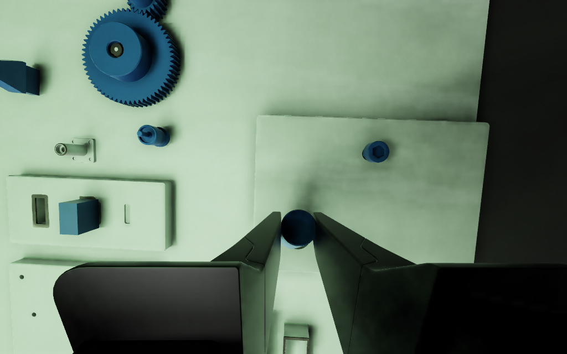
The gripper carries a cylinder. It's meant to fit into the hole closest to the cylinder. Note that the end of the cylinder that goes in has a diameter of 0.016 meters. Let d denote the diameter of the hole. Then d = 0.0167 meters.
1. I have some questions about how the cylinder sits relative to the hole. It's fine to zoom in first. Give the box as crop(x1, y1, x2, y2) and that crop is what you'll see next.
crop(210, 200, 350, 340)
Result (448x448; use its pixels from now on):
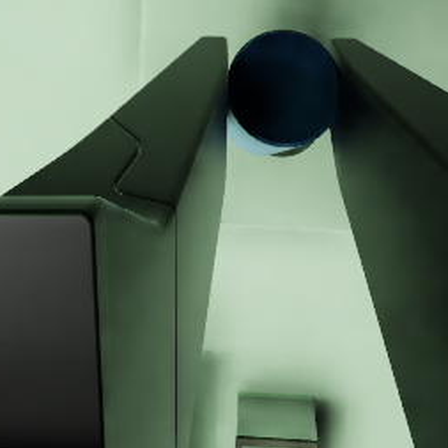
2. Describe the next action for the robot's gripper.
Swing the cylinder's rear end 5 degrees to the left and 24 degrees away from the viewer, pivoting on its leading end. Move the cylinder 4.3 mm to the right and 2.9 mm away from the viewer. Then guide it straight in.
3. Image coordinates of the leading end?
[261, 114]
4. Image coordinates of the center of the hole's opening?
[282, 118]
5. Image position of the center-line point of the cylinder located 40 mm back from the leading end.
[278, 92]
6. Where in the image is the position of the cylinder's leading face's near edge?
[257, 75]
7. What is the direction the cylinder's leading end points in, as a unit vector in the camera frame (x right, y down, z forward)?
[-0.03, 0.34, 0.94]
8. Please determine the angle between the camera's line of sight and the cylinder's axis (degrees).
6 degrees
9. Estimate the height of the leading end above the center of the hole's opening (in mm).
5.1 mm
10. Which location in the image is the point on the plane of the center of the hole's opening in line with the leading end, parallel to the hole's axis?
[261, 106]
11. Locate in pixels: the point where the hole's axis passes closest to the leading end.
[283, 127]
